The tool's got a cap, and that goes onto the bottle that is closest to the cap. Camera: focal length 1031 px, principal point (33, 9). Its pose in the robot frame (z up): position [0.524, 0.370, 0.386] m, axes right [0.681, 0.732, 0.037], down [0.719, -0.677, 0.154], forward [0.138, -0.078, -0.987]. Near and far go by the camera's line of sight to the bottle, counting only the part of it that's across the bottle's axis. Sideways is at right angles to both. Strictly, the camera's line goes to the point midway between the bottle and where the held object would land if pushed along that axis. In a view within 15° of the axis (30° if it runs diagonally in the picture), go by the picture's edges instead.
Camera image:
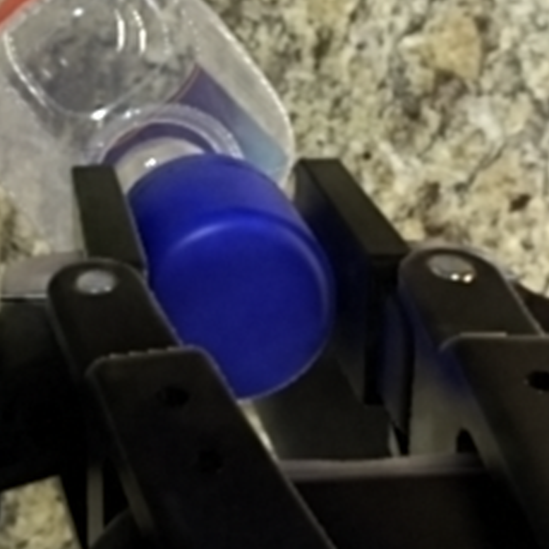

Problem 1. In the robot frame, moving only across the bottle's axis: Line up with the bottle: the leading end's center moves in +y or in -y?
-y
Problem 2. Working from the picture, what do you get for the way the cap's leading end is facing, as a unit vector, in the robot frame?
[-0.06, 0.04, -1.00]
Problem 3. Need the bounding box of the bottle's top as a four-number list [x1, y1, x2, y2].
[106, 153, 251, 291]
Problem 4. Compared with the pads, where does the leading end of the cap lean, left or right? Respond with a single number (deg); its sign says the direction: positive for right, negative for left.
-1
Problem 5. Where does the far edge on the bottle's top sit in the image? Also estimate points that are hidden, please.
(210, 284)
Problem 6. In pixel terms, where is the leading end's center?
(201, 241)
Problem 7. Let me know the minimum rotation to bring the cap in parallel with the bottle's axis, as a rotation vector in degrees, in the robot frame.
[-2, -3, 0]
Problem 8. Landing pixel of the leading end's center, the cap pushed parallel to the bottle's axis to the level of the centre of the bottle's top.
(188, 215)
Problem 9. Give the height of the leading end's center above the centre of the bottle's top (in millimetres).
11.8 mm
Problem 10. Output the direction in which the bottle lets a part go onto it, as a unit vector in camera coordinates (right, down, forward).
[-0.04, -0.15, 0.99]
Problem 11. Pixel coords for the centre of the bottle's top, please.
(179, 223)
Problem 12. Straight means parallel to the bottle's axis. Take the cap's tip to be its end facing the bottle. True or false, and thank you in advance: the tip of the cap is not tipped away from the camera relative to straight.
True
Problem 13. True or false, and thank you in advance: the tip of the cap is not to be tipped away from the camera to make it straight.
False
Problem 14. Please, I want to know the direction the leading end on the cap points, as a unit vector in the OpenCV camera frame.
[-0.05, -0.22, 0.97]
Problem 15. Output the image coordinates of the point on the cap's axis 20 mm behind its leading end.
(230, 302)
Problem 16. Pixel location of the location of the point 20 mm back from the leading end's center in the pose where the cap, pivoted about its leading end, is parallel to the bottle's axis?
(229, 294)
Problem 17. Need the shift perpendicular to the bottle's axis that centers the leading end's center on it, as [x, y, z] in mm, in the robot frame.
[0.0, -2.0, 0.0]
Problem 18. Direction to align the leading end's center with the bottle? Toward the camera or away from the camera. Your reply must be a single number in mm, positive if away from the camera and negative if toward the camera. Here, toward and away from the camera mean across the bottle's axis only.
0.5
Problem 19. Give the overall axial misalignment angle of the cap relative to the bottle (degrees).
4°
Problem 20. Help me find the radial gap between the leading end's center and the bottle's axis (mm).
2.0 mm
